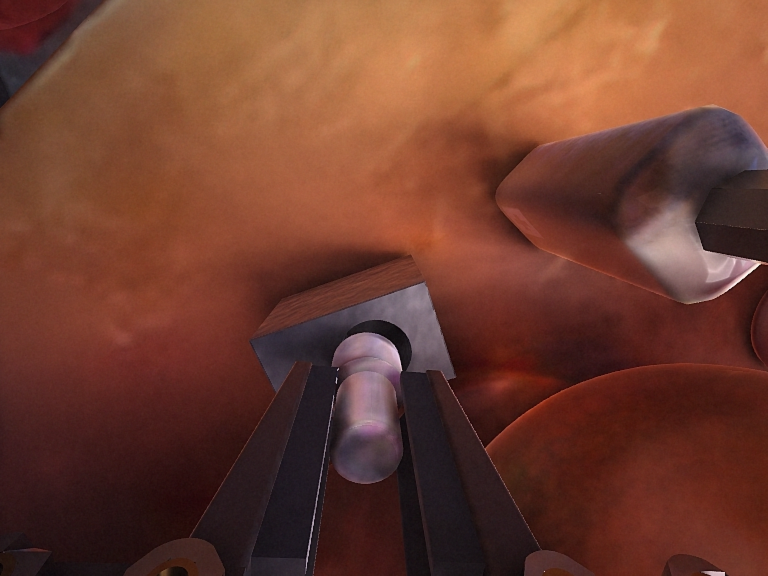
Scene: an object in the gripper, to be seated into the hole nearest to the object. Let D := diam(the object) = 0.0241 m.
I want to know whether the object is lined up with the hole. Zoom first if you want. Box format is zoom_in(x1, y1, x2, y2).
zoom_in(260, 270, 470, 480)
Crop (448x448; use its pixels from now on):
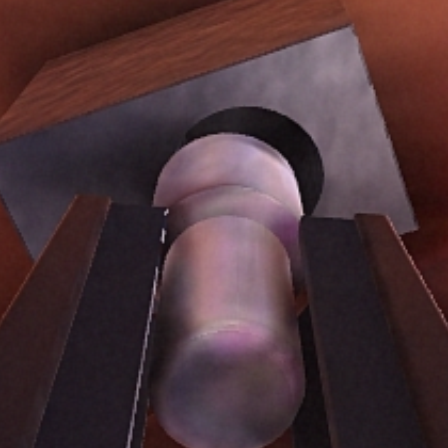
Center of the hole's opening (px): (246, 178)
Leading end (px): (227, 197)
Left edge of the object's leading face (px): (155, 197)
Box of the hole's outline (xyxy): [169, 106, 323, 246]
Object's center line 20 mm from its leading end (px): (227, 263)
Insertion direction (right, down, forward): [-0.03, -0.28, 0.96]
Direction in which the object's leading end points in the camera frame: [-0.05, -0.27, 0.96]
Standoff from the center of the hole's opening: 5.4 mm
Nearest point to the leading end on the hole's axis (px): (247, 193)
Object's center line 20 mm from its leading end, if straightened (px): (224, 265)
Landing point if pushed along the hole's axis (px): (227, 182)

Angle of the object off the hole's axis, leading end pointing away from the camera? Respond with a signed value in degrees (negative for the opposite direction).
0.7

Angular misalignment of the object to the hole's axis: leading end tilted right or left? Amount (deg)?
1.0° left
